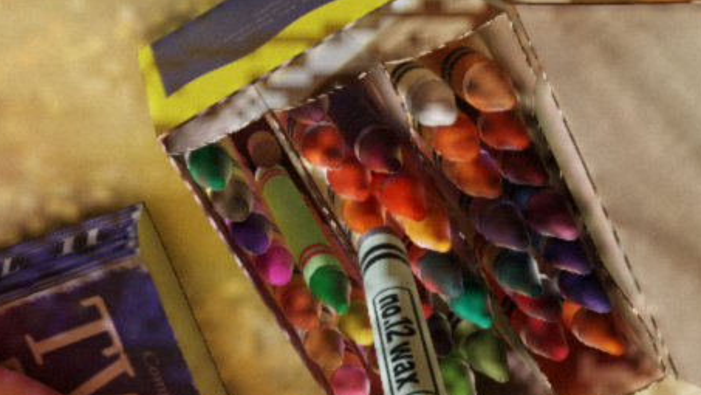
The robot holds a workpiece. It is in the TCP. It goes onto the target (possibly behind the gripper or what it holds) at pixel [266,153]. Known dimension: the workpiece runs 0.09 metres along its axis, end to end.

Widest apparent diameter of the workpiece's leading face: 46 px
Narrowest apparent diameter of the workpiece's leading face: 42 px
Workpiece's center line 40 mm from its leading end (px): (406, 359)
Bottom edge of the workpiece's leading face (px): (380, 267)
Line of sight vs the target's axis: 16°
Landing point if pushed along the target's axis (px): (287, 114)
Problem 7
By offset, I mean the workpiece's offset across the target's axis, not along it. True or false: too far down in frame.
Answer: False
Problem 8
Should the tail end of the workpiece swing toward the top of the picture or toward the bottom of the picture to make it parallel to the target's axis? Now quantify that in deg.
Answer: Up, 3°
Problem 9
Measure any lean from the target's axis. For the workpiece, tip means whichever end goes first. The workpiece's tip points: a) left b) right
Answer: b
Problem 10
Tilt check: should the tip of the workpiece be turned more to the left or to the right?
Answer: left
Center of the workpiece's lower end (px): (380, 246)
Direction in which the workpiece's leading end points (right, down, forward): [-0.15, -0.51, 0.84]
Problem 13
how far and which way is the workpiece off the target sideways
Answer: 5.8 mm right
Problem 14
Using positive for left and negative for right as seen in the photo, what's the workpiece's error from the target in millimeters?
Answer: -5.8 mm
